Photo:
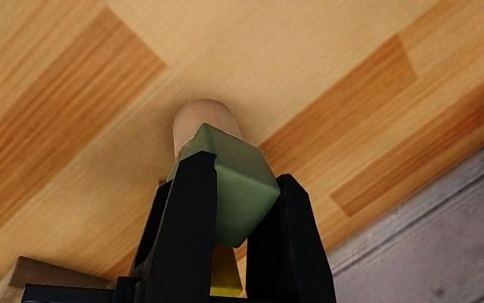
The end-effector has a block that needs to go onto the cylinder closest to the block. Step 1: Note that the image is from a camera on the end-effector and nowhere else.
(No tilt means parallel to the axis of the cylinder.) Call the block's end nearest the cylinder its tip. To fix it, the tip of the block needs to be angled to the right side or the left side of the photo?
It needs to be angled to the right side.

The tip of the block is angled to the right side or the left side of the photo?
It is angled to the left side.

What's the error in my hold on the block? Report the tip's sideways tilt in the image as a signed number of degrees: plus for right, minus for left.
-1.6°

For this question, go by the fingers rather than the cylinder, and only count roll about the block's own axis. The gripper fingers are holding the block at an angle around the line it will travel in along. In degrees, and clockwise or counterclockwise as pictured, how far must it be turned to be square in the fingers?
9.6 degrees, counterclockwise
